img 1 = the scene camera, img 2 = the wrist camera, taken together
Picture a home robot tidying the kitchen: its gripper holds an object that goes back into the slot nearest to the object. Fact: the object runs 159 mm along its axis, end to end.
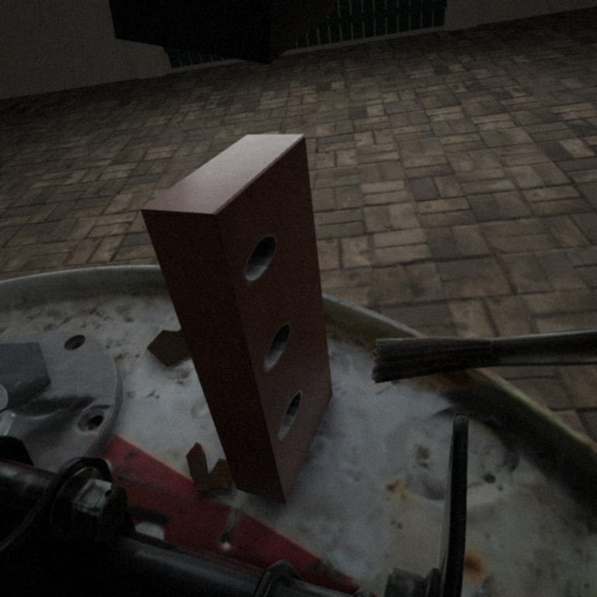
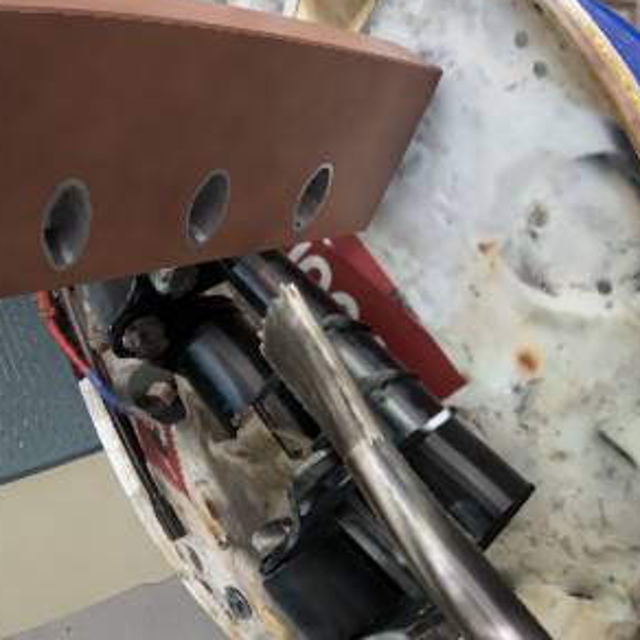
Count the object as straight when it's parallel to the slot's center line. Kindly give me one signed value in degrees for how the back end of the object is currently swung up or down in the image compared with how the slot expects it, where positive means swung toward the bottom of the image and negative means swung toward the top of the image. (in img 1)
-12°

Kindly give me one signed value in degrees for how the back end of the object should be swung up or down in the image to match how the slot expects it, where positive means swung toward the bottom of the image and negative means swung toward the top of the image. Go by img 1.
+12°

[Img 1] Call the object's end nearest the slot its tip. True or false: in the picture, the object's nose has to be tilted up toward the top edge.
True

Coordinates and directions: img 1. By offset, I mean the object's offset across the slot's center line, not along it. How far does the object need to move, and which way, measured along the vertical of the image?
1 mm toward the bottom

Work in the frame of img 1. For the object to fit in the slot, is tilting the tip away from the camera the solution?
No

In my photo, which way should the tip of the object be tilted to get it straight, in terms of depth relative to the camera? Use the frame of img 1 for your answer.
Toward the camera

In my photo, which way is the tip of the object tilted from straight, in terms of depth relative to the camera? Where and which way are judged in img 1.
Away from the camera

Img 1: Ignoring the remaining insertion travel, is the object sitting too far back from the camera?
No.

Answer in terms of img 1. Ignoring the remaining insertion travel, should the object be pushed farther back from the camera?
Yes.
